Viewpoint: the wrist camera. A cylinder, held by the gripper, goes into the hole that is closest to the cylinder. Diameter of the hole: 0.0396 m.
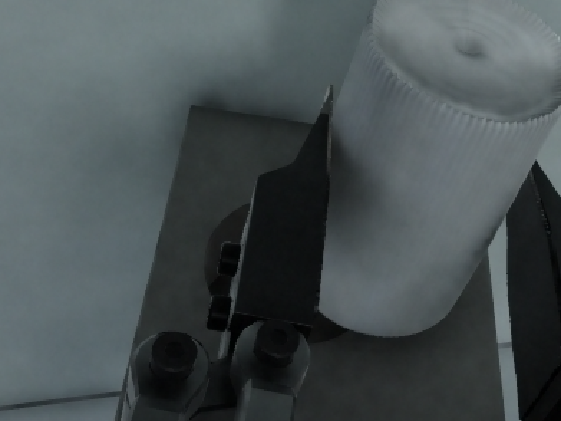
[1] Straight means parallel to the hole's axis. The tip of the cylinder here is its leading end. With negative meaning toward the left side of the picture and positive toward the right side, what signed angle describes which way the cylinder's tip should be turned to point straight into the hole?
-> +4.1°
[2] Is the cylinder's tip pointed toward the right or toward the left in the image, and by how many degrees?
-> Toward the left, 4.1°
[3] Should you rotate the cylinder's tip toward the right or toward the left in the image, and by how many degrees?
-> Toward the right, 4.1°
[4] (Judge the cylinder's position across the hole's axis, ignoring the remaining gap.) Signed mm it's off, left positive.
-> -17 mm
